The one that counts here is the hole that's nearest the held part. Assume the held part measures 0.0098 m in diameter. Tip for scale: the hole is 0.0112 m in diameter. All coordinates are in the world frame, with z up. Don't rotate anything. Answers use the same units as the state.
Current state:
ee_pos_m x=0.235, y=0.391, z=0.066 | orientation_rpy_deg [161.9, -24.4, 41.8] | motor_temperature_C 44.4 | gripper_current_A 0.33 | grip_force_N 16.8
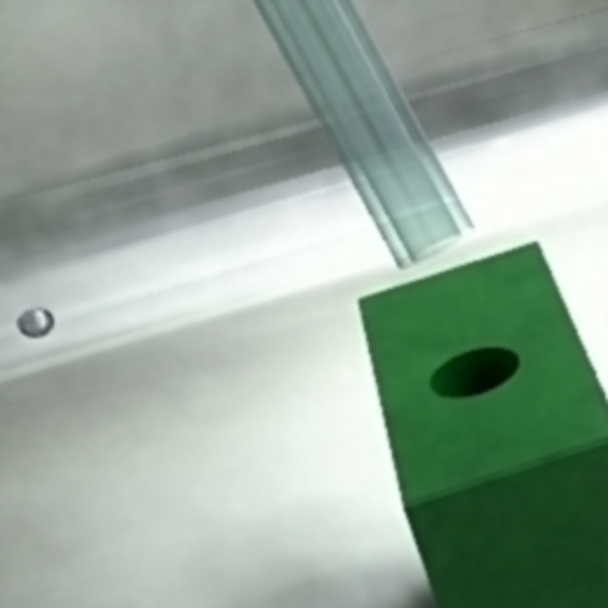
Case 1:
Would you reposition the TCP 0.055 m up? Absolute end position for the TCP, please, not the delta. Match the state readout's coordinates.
x=0.235, y=0.391, z=0.121
